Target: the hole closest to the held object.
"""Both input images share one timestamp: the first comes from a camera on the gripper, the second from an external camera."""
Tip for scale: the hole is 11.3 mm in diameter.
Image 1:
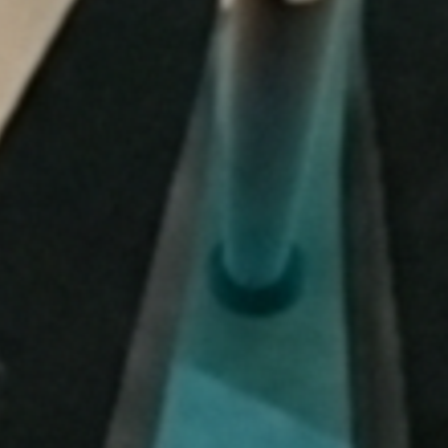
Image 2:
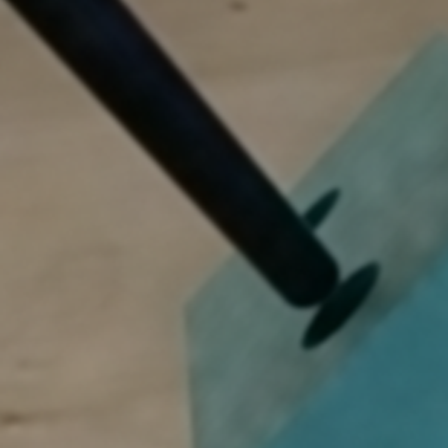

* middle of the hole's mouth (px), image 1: [257, 273]
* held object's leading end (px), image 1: [254, 261]
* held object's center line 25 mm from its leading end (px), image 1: [262, 195]
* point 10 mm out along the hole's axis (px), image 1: [261, 217]
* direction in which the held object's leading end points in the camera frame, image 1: [-0.09, 0.25, 0.96]
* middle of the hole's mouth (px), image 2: [340, 305]
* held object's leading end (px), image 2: [319, 291]
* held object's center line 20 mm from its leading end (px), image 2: [193, 147]
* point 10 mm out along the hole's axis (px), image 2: [262, 238]
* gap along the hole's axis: 3 mm
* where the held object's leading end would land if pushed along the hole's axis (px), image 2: [339, 308]
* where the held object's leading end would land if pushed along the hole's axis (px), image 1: [253, 275]
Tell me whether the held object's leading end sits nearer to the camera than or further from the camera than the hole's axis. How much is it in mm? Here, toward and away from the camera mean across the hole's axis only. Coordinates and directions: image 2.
0 mm
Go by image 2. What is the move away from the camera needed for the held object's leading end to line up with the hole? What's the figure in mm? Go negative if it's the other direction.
0
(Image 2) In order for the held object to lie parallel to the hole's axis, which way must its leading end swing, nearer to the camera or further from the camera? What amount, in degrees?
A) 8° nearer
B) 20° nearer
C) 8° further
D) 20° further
B
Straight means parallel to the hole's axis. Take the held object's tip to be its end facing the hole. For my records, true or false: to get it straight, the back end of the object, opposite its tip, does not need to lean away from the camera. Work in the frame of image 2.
False
